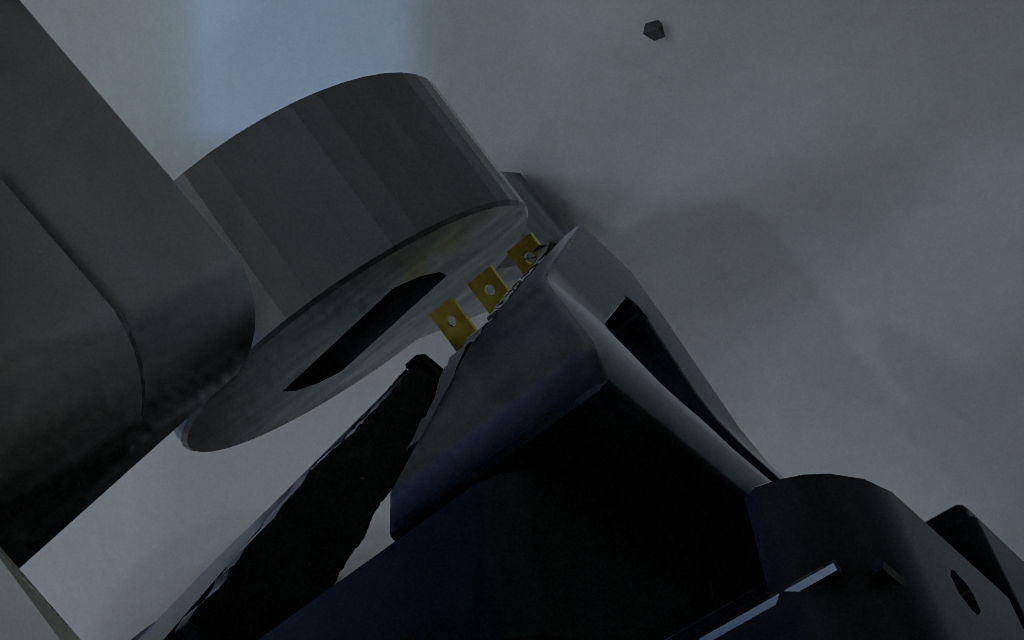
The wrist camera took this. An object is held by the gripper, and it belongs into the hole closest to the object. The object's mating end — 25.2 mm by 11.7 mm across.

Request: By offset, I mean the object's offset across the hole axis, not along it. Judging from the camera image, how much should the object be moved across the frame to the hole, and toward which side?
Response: 19.0 mm toward the left
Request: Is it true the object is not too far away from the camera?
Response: Yes
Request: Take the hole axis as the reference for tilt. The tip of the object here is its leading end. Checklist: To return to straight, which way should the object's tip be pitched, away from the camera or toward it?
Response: The tip should be pitched 5° away from the camera.
